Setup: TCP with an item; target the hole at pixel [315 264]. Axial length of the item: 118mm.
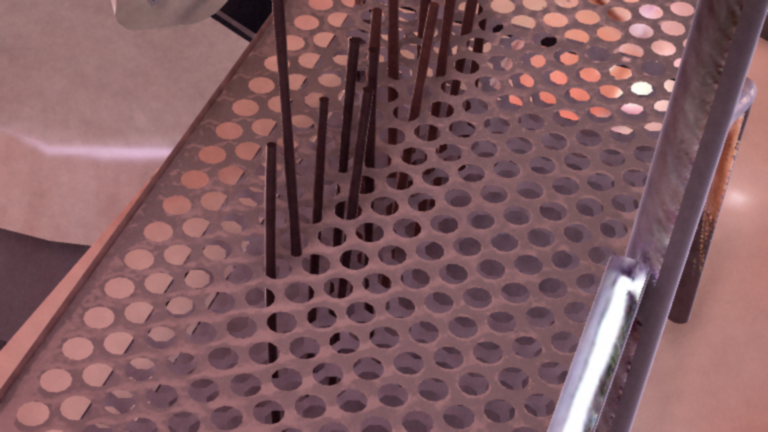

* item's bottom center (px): (296, 253)
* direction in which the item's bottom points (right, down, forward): [0.03, 0.79, 0.61]
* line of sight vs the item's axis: 51°
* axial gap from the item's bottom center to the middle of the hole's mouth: 0.3 mm
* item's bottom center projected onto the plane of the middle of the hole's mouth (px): (296, 254)
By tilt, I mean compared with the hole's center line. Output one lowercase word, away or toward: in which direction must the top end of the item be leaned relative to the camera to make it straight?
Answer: toward
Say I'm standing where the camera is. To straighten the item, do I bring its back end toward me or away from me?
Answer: Toward
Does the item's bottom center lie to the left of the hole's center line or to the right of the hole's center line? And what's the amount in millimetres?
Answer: 5.5 mm left
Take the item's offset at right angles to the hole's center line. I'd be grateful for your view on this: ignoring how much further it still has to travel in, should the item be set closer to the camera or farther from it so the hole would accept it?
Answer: closer
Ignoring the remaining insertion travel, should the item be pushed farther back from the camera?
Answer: No.
